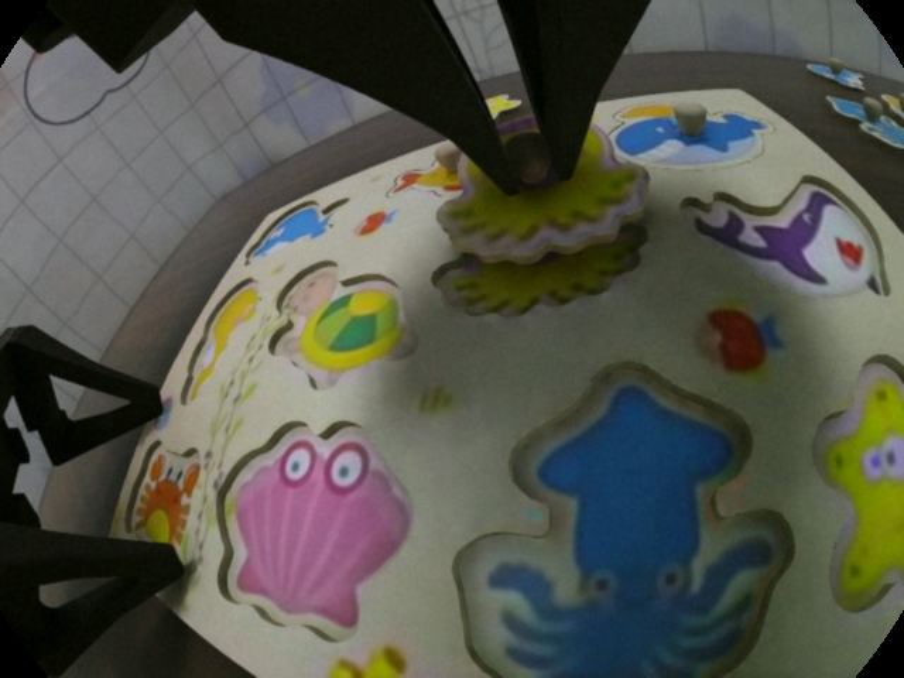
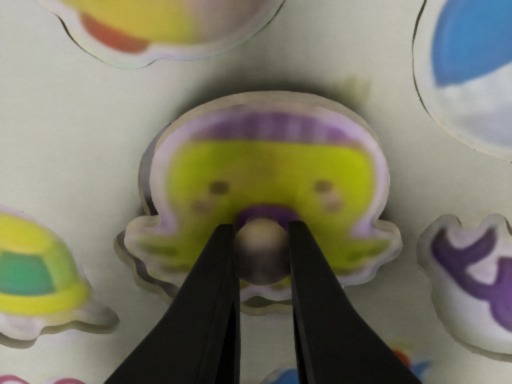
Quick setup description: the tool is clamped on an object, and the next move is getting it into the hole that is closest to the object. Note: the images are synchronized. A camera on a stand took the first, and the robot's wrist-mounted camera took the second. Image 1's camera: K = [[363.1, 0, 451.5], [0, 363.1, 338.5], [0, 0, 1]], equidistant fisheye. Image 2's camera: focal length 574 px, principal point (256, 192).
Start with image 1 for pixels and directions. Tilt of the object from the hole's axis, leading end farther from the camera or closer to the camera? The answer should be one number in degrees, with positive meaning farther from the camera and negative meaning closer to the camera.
15
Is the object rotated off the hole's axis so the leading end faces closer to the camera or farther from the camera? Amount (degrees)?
Farther, 15°
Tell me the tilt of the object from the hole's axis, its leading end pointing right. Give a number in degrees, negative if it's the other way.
0
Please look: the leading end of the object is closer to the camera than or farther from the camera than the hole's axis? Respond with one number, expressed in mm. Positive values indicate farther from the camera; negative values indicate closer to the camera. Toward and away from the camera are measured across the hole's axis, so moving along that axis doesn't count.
10.6
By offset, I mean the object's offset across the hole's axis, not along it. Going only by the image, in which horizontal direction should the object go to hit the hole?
Leftward
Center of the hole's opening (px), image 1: (535, 240)
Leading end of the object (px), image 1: (539, 183)
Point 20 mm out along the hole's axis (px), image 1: (516, 179)
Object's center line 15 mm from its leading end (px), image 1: (528, 143)
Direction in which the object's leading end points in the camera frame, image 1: [0.36, 0.36, 0.86]
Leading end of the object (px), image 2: (265, 213)
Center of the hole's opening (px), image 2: (242, 228)
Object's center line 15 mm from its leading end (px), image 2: (267, 268)
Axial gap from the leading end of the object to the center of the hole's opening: 11.3 mm
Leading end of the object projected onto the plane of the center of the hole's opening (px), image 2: (265, 188)
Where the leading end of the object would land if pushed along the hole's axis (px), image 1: (548, 215)
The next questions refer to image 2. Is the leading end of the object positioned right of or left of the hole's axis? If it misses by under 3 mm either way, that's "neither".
Right
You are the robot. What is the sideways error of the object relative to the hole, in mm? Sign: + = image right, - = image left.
+5.1 mm
